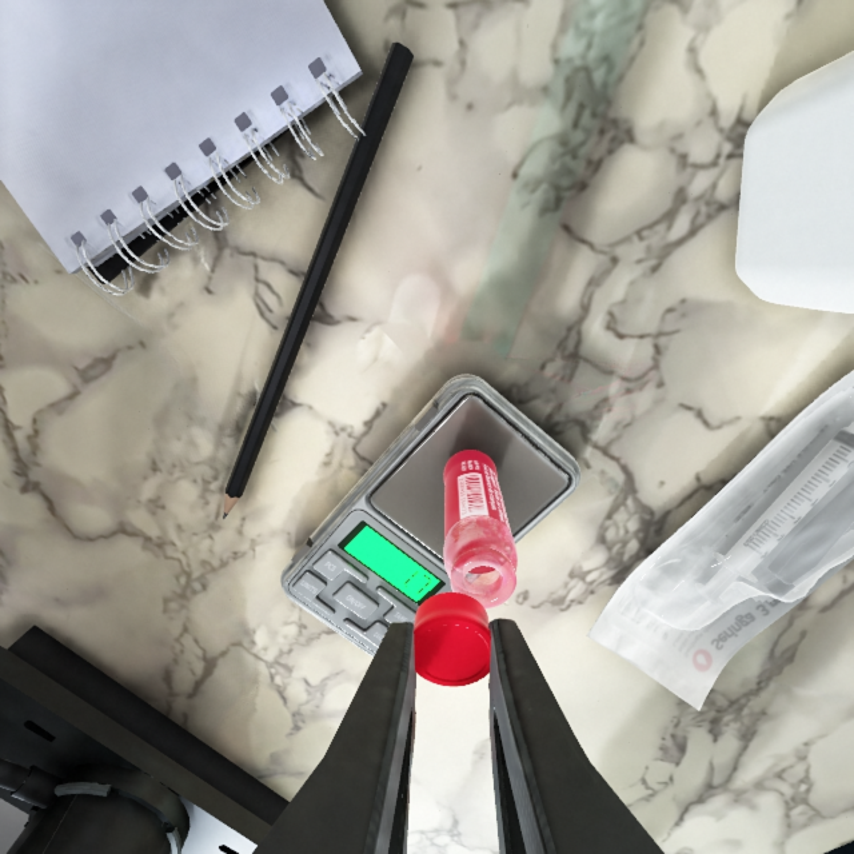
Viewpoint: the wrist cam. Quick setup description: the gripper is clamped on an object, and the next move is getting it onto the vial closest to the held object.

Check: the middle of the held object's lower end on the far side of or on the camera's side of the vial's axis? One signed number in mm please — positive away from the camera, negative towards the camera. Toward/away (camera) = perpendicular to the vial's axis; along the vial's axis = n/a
1.5
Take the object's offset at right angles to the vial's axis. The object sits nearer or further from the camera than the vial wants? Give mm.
Further, 1.5 mm.
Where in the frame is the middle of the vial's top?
(483, 583)
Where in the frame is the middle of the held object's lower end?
(451, 621)
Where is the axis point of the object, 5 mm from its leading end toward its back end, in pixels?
(451, 638)
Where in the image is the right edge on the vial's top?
(517, 582)
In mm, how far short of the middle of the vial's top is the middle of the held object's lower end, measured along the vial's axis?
9.9 mm
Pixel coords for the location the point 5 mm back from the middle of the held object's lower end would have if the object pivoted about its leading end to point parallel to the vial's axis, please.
(452, 638)
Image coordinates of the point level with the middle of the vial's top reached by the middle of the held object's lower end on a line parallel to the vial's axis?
(450, 590)
